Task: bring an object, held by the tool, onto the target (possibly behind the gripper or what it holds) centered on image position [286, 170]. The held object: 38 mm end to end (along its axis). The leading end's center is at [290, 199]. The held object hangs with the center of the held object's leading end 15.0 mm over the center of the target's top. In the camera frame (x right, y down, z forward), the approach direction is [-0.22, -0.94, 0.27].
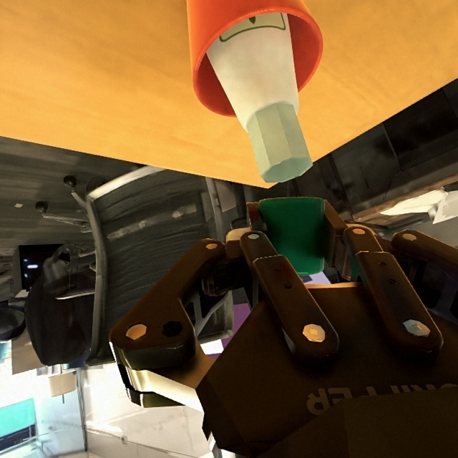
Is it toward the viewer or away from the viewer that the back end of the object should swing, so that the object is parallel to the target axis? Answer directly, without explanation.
toward

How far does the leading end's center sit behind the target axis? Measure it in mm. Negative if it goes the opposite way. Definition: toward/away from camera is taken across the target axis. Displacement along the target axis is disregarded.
3.0

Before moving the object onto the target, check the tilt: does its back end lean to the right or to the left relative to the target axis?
left

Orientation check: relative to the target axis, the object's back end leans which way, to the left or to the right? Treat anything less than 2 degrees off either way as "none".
left

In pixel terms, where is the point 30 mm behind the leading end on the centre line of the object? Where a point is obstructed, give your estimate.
[291, 255]

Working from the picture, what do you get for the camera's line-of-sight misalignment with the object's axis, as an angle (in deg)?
86 degrees

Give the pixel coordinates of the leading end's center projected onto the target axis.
[294, 196]

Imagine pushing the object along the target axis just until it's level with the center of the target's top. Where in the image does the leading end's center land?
[282, 174]
